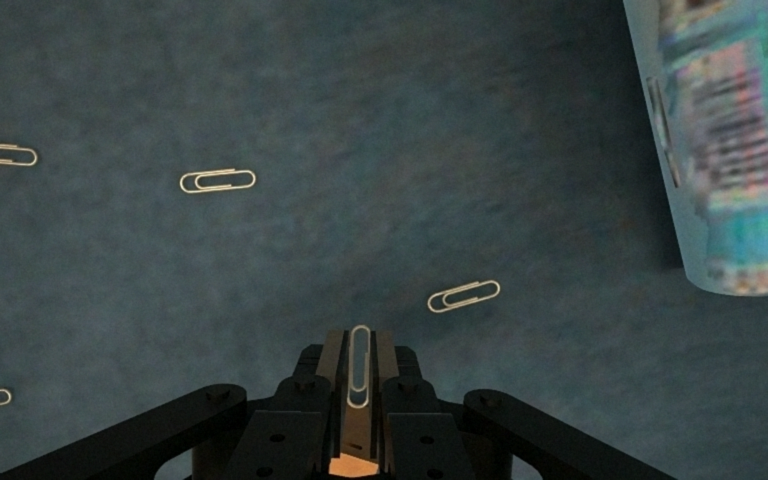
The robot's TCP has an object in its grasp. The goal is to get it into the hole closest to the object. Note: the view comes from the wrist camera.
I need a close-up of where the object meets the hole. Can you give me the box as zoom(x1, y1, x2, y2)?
zoom(280, 270, 490, 480)
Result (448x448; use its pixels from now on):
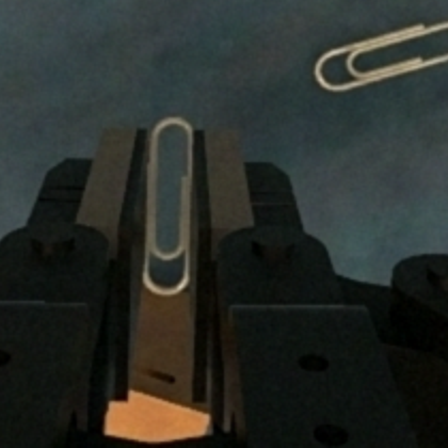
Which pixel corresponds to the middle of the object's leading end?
(165, 295)
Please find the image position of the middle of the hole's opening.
(149, 372)
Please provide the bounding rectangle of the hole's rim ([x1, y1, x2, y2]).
[122, 360, 175, 384]
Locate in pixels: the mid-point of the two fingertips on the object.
(168, 209)
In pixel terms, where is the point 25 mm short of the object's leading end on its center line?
(170, 140)
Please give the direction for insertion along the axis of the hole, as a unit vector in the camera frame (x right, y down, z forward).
[-0.31, 0.94, 0.14]
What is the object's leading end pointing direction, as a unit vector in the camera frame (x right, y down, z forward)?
[-0.04, 0.98, 0.17]
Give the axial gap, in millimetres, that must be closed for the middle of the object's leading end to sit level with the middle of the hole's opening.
16.1 mm
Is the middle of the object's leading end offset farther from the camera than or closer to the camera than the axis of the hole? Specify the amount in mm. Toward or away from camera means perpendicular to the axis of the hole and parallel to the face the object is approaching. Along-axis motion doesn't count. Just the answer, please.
Closer, 5.3 mm
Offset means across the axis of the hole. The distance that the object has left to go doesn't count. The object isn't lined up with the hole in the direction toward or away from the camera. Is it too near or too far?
Too near
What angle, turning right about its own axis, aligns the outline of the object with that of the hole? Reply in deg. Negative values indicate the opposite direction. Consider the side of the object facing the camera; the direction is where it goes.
-4
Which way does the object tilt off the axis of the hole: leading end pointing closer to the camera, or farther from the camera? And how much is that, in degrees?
Farther, 3 deg
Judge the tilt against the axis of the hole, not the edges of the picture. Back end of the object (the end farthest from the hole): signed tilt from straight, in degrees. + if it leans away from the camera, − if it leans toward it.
-3°
